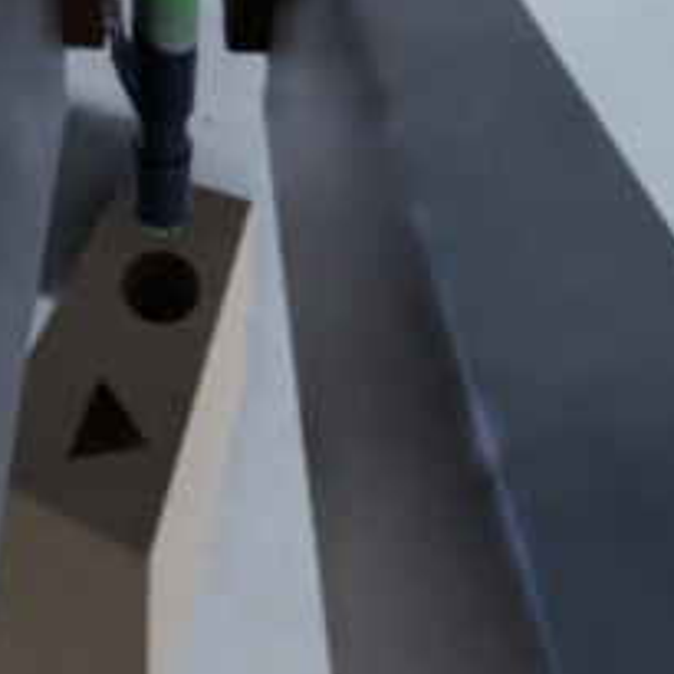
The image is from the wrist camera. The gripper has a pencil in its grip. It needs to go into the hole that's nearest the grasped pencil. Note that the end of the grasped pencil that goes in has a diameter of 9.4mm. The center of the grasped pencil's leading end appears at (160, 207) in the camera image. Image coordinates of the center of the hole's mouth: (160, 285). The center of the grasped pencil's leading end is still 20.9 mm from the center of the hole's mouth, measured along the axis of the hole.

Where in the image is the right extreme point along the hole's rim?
(200, 287)
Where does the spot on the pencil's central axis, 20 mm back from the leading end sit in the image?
(163, 102)
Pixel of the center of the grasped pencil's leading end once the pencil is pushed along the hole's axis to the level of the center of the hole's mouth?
(159, 317)
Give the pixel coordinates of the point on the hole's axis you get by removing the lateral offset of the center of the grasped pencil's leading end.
(162, 179)
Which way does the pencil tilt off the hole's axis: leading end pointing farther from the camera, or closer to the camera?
farther
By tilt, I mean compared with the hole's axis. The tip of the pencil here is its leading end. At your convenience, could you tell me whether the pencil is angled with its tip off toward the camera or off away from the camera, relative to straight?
Away
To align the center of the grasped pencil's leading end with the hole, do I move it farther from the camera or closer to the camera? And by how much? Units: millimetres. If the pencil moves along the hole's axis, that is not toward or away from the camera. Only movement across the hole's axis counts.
6 mm farther
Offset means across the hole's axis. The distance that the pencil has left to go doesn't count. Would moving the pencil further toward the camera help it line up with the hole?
No
